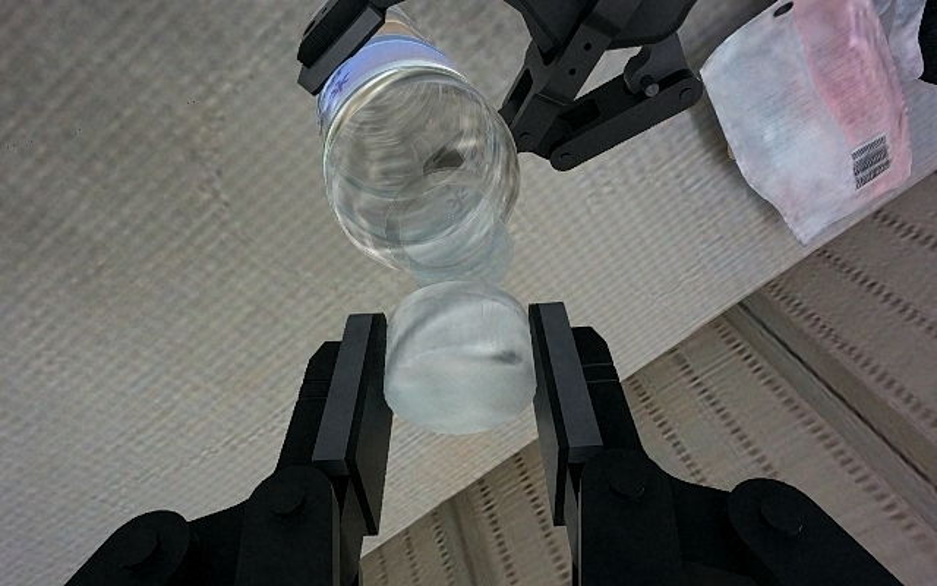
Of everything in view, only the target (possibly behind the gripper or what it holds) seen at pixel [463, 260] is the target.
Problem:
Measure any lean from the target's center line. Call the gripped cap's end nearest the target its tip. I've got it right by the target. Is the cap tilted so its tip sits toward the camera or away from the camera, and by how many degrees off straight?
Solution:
Tip toward the camera, 5°
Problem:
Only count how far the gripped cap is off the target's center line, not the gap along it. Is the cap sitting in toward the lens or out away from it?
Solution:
out
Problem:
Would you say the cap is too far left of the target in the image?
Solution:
Yes
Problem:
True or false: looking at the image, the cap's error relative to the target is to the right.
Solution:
False
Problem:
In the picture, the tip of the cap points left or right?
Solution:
right
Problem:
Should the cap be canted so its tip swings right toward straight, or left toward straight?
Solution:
Left
